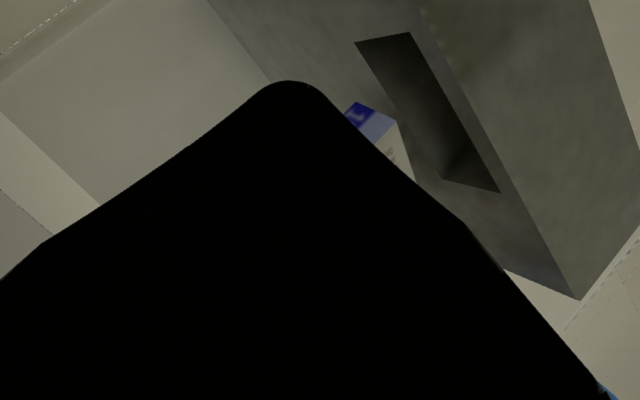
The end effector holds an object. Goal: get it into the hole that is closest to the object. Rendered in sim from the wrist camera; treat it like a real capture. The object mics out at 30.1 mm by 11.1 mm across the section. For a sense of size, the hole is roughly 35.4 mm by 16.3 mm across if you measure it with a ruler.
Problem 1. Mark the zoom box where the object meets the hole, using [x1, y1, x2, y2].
[210, 0, 540, 330]
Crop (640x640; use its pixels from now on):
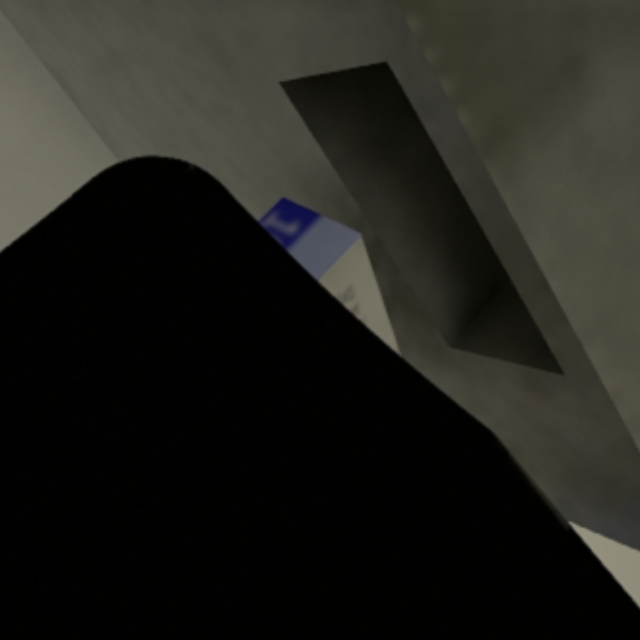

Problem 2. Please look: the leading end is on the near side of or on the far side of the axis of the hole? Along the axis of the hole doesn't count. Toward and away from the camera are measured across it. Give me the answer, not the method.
Far side

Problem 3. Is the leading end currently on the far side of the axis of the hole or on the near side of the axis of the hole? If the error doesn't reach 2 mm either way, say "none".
Far side

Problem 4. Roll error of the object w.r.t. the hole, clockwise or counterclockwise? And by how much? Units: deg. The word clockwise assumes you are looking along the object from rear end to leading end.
Clockwise, 23.1°

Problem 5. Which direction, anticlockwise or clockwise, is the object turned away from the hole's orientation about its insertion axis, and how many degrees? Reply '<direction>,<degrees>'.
clockwise,23.1

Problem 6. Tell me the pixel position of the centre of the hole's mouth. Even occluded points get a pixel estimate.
x=423, y=230

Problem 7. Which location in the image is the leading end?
x=356, y=308

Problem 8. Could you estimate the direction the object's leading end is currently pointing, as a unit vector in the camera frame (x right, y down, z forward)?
[0.69, -0.70, 0.18]

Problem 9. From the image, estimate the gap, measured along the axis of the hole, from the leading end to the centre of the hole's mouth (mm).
4 mm

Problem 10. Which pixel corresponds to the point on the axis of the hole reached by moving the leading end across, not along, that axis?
x=394, y=261

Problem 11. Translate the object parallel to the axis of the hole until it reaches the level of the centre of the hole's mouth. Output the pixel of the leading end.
x=381, y=282
